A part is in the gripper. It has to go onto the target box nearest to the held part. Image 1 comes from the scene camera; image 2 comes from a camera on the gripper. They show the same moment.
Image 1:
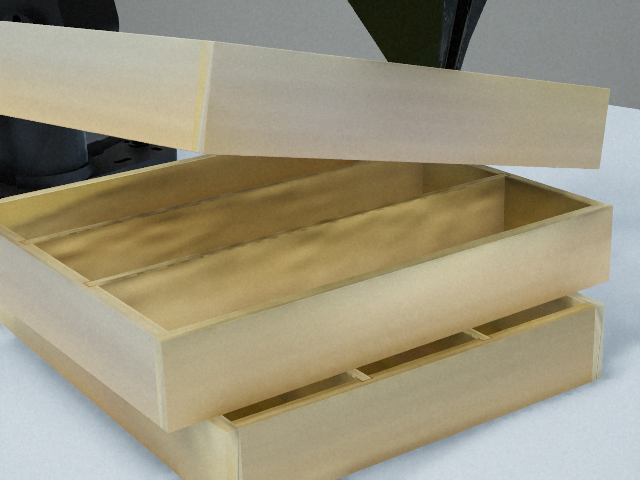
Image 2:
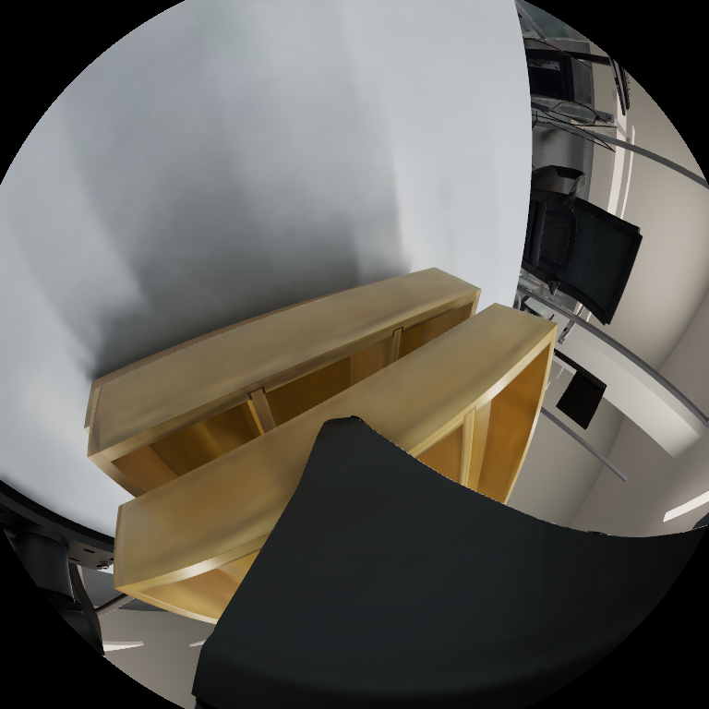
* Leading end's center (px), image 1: (267, 135)
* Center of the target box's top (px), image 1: (279, 206)
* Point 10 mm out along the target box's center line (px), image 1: (278, 187)
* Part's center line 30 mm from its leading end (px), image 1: (273, 72)
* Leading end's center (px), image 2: (382, 523)
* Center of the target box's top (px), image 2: (343, 484)
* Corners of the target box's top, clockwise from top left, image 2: (85, 456), (482, 288), (416, 477), (265, 569)
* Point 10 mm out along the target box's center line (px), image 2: (350, 494)
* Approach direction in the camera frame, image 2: [-0.57, -0.52, 0.63]
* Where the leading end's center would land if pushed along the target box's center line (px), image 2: (350, 484)
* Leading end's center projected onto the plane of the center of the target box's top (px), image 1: (270, 213)
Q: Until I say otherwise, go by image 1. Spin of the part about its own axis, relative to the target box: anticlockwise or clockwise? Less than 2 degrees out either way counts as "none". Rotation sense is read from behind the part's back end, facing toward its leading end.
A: Anticlockwise
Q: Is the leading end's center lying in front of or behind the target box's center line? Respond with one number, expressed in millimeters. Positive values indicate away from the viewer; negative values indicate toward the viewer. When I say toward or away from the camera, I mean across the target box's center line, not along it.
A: -10.6
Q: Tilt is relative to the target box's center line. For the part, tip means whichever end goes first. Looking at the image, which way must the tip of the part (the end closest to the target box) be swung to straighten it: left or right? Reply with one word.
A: right
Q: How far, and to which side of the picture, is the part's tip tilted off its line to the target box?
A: 8° to the left
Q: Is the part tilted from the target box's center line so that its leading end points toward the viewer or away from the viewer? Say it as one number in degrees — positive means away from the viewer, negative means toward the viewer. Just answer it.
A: -12
